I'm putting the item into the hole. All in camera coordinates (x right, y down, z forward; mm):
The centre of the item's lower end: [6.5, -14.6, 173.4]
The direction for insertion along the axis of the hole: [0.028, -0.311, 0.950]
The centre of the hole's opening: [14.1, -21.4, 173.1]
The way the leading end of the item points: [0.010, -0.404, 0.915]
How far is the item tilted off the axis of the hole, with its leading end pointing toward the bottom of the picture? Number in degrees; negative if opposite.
-5.7

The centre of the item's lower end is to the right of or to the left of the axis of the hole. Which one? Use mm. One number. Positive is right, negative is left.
-7.5

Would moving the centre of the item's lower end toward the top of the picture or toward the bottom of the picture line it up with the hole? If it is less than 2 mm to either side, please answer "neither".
Up

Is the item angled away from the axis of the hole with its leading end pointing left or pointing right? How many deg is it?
1.0° left
